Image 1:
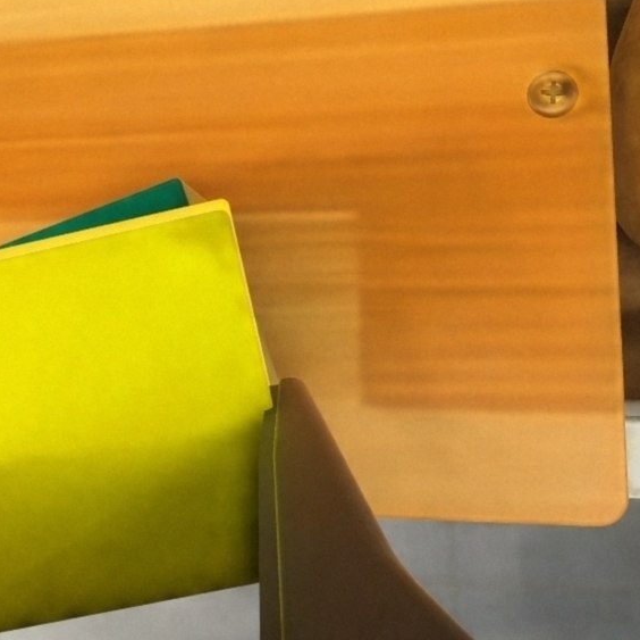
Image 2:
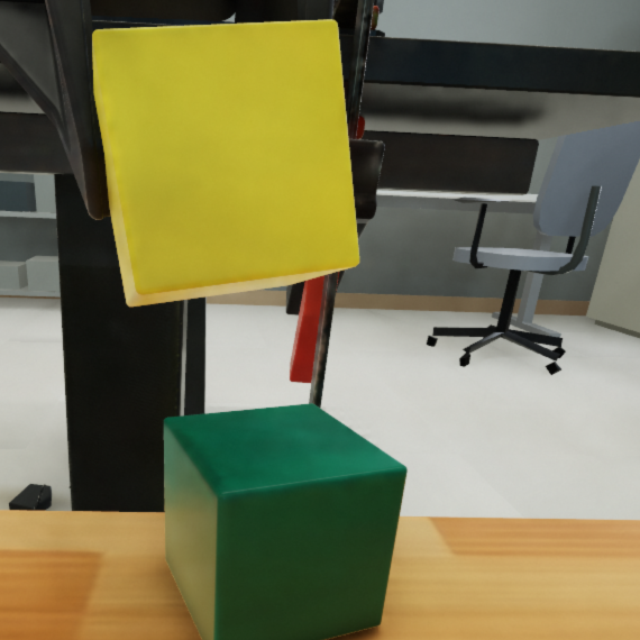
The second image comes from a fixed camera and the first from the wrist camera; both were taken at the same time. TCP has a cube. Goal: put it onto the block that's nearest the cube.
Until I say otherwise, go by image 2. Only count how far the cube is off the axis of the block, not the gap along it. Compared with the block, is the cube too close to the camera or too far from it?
Too far

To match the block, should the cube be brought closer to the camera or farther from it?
Closer

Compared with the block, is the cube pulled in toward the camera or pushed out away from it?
Pushed out

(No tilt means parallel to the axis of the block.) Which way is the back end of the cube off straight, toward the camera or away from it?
Away from the camera, by 10°.

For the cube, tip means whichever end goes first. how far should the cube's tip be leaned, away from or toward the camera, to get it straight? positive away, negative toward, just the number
+10°

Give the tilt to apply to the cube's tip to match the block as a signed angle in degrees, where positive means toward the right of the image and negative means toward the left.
-11°

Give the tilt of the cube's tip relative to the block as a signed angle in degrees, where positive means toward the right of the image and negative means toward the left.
+11°

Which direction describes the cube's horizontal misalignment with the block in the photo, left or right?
Left
